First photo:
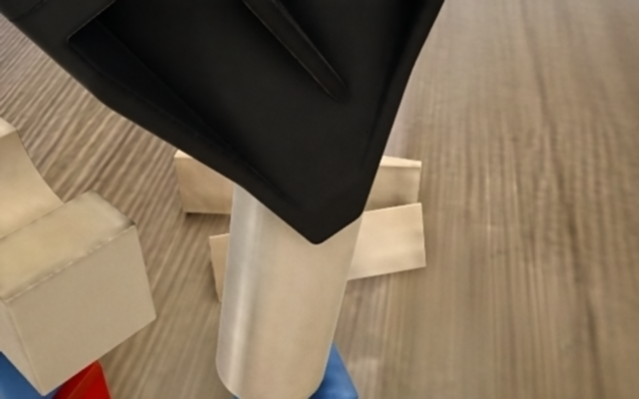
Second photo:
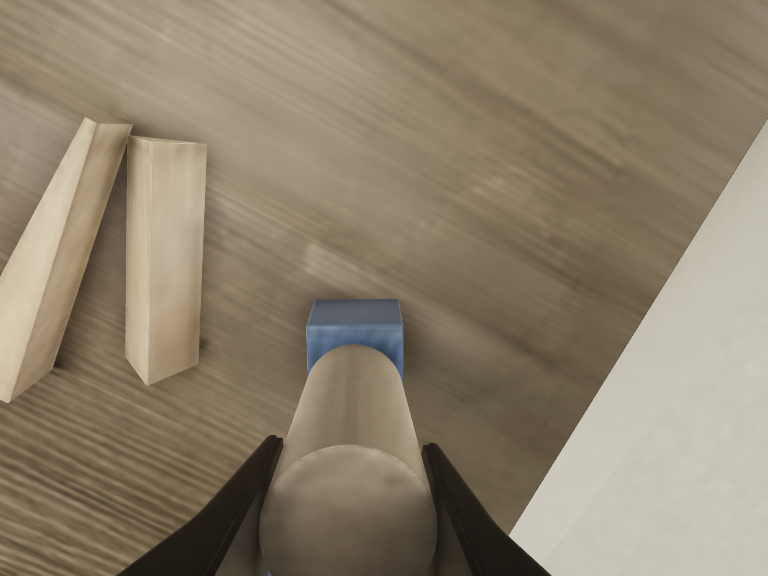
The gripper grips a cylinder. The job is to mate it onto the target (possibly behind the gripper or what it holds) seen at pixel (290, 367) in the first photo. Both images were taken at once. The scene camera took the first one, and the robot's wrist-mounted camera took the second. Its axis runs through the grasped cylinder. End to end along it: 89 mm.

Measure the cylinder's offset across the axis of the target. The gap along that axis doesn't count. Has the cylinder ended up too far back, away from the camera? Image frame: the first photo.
No

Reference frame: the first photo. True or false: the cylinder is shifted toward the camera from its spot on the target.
True

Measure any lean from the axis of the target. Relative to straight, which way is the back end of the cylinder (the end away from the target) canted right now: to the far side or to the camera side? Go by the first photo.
Far side

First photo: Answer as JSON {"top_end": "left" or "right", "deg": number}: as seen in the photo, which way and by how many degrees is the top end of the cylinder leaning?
{"top_end": "right", "deg": 9}

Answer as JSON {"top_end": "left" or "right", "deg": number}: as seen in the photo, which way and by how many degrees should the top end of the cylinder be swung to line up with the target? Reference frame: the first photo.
{"top_end": "left", "deg": 9}

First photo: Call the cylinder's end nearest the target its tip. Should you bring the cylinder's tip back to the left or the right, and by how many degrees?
The right, 9°

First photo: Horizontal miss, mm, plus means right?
-5 mm

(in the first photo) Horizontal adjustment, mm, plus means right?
5 mm

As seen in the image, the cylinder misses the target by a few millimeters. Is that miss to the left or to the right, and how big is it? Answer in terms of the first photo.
To the left, 5 mm
